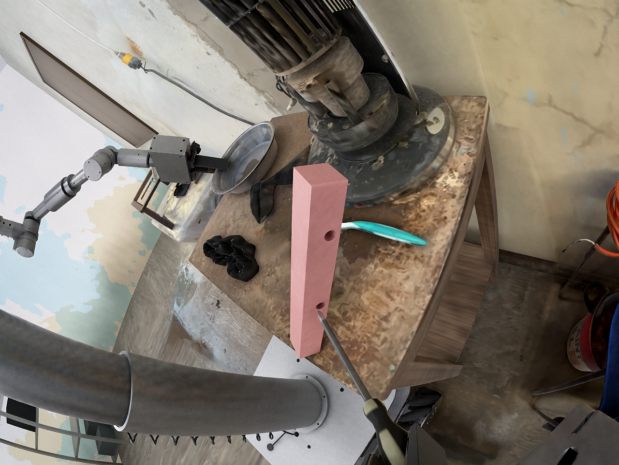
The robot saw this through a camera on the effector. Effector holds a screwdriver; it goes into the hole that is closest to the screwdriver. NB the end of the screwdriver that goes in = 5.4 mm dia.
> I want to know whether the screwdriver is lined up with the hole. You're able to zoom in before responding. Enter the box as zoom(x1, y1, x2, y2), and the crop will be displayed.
zoom(280, 260, 380, 360)
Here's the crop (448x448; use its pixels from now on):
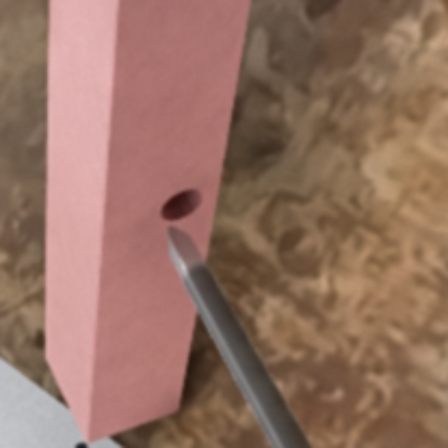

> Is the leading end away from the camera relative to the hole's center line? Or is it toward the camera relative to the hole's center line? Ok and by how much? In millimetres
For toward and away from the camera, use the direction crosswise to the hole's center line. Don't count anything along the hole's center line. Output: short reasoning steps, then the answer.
Leading end at [169, 227], hole at [181, 205]
Gap along the axis ≈ 6.2 mm
Pushed straight in, it lands at [155, 203]
Its miss has a component of 14.8 px toward the camera
Scale that way ≈ 2.76 px/mm
Offset = 14.8 / 2.76 = 5.4 mm
Answer: toward, 5.4 mm

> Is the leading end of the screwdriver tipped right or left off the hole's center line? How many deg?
right, 1°

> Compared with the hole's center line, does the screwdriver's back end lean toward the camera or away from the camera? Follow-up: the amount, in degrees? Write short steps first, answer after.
If it were straight, the screwdriver would be seen about 59° from end-on
It's seen about 47° from end-on
Its back end leans 59 - 47 = 12° toward the camera, so its leading end points away from the camera
Answer: toward, 12°

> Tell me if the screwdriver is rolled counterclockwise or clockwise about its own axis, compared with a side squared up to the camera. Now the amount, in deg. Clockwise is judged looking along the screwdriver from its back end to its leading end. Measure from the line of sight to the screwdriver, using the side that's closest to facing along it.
Hard to tell from this view: somewhere between 41° clockwise and 6° clockwise. I'd look again from closer, or from another side.
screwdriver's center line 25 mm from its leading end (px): [220, 319]
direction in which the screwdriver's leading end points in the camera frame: [-0.32, -0.42, 0.85]
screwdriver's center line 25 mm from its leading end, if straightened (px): [231, 333]
